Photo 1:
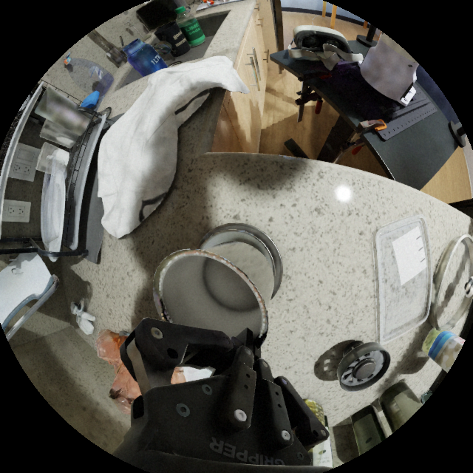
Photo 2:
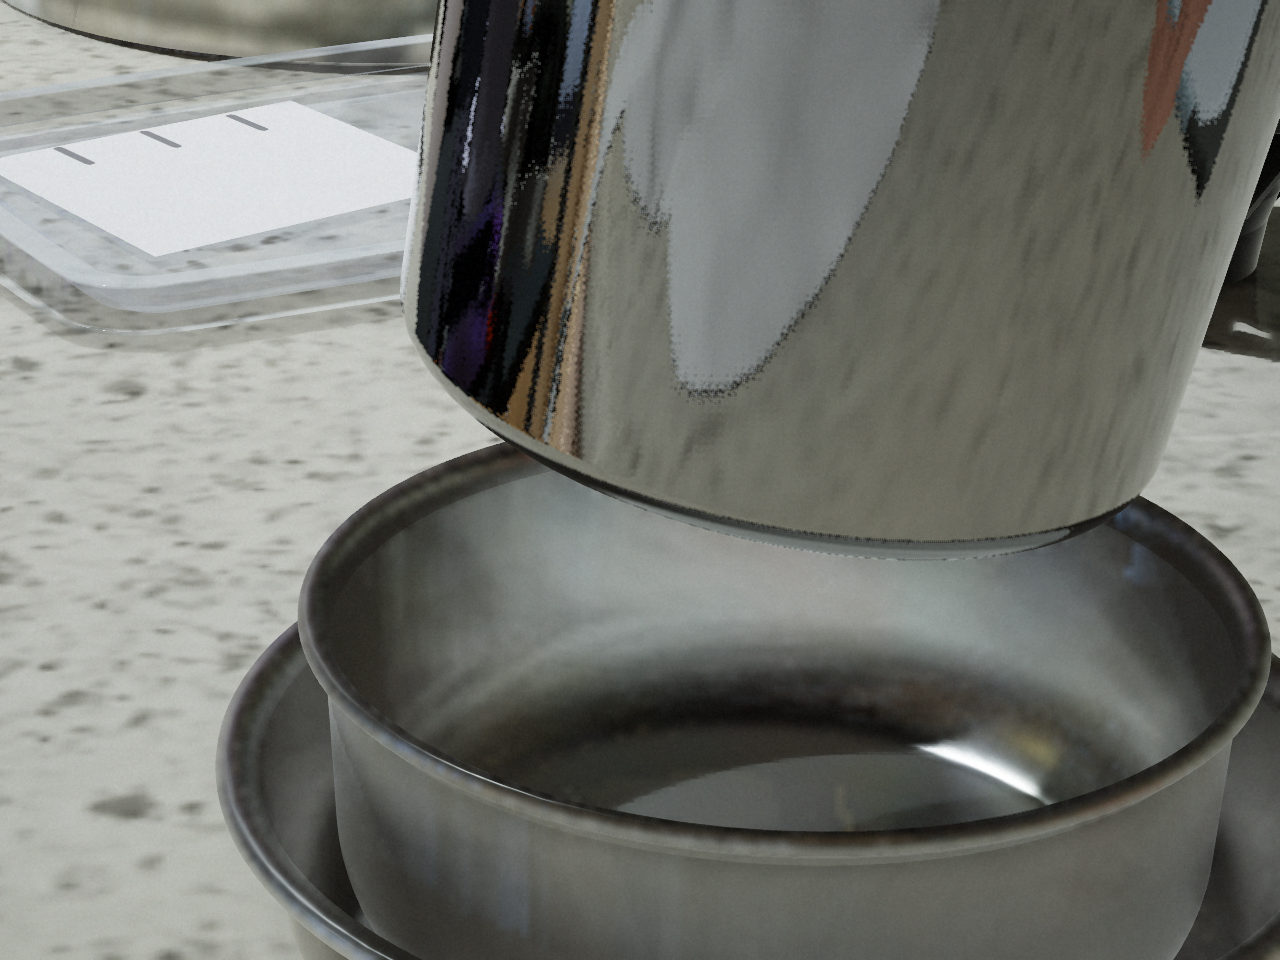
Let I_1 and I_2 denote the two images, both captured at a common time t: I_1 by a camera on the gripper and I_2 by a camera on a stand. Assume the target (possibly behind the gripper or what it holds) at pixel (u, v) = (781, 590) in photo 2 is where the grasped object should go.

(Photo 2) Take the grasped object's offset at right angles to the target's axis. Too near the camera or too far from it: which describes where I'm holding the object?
Too far from it.
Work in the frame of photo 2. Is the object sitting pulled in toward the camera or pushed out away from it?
Pushed out away from the camera, 10.8 mm.
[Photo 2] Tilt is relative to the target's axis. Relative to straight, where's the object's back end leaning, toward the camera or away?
It's leaning toward the camera.
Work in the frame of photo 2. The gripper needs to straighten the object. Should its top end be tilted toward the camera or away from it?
away
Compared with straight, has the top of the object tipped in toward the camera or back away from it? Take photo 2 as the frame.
It has tipped 4 degrees in toward the camera.
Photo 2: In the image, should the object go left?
No
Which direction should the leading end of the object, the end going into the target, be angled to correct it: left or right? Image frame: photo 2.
right
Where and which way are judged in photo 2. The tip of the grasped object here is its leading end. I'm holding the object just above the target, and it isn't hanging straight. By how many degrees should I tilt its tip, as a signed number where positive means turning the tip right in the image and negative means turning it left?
10°
